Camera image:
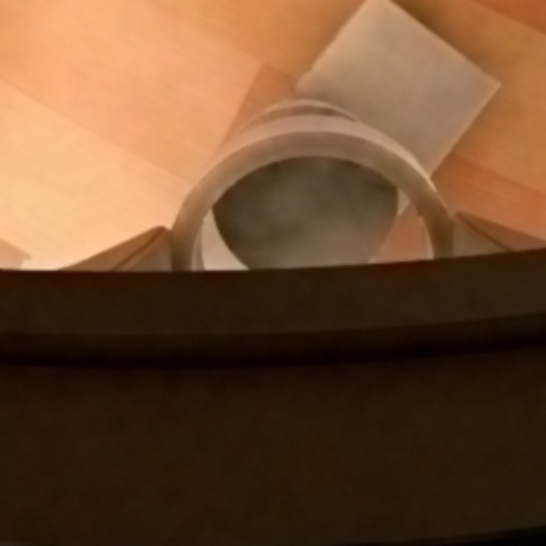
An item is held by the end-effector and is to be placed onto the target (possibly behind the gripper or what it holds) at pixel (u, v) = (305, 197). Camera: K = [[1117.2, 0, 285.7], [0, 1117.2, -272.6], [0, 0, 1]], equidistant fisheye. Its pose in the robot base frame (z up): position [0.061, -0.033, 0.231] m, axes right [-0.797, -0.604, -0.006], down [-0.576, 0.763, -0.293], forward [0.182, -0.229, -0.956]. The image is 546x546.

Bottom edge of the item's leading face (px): (311, 364)
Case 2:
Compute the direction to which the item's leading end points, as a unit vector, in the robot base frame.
[0.06, -0.08, -0.99]
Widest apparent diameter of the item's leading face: 269 px
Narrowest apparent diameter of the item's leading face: 249 px
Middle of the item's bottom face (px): (311, 243)
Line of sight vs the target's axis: 7.1 degrees
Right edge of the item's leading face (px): (446, 240)
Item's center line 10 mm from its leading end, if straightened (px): (312, 254)
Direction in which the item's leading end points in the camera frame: [0.01, 0.20, 0.98]
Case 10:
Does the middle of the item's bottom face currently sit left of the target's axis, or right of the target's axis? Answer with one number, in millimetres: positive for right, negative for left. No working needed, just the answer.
0.9
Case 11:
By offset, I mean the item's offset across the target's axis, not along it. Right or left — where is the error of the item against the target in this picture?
Right
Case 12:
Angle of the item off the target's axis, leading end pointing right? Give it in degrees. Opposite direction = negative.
0.3
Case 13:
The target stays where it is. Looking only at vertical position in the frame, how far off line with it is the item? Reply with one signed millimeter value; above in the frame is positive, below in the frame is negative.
-6.7 mm
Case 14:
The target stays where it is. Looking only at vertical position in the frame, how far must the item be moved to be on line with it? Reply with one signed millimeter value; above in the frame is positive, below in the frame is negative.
+6.7 mm
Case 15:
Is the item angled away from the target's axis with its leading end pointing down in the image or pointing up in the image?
Up
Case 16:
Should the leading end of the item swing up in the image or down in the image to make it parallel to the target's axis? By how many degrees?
5.8 degrees down
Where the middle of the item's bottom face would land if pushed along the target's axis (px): (311, 239)
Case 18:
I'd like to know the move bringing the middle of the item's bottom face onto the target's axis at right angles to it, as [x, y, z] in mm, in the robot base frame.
[4.8, -4.8, 0.0]
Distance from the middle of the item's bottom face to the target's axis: 6.8 mm
